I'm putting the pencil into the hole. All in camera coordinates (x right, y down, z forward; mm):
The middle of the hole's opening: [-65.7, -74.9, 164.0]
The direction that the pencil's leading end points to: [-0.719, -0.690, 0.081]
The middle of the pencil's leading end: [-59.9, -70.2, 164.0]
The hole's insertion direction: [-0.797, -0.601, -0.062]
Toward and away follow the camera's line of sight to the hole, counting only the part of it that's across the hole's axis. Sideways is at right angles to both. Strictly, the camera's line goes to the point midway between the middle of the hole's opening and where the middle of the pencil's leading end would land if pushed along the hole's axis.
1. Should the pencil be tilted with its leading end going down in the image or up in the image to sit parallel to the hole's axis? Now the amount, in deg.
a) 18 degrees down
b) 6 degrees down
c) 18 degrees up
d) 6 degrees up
b
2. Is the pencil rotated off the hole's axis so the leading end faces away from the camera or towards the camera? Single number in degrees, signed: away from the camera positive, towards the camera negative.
9
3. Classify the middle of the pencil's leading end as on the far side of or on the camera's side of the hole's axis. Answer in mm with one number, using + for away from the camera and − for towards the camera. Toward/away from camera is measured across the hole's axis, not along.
0
